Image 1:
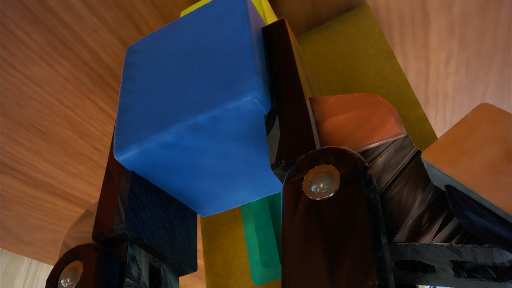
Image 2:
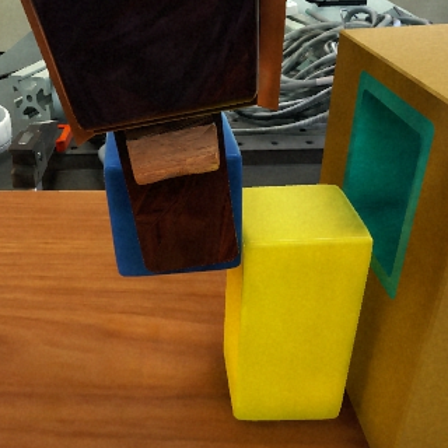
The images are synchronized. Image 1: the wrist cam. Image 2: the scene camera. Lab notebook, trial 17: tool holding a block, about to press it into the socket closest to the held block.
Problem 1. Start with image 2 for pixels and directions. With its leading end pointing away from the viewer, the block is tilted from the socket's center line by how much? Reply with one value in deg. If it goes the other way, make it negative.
0
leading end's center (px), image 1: (251,145)
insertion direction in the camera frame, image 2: [1.00, -0.03, -0.05]
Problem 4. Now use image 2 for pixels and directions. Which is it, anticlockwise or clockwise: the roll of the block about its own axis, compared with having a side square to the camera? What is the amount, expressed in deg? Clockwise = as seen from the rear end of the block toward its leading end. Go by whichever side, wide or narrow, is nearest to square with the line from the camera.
clockwise, 29 degrees
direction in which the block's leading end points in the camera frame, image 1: [0.45, 0.49, 0.74]
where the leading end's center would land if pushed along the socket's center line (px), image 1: (301,197)
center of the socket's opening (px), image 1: (302,197)
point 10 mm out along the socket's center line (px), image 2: (335,180)
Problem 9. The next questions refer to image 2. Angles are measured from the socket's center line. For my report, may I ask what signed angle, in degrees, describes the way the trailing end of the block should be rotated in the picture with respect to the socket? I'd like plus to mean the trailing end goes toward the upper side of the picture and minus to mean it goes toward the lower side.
+3°
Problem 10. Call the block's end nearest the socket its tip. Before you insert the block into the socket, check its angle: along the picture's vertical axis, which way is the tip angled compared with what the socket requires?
Up
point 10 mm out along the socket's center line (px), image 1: (291,184)
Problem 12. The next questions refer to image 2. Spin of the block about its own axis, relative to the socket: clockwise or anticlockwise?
clockwise
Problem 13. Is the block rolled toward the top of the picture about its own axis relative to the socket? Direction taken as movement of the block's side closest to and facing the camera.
no
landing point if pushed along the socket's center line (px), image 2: (377,179)
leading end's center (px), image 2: (232,185)
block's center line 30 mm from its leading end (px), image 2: (113,195)
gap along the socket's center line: 35.1 mm
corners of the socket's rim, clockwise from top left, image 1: (244,168), (339,130), (376,233), (262,270)
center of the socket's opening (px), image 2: (376,179)
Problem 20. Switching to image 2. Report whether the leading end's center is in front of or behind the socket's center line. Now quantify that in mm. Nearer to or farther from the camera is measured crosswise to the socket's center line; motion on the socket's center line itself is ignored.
in front, 0.4 mm
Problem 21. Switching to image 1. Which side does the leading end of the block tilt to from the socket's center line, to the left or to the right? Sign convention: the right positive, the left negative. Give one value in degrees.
1
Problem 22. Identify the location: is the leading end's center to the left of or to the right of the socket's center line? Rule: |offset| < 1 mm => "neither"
neither
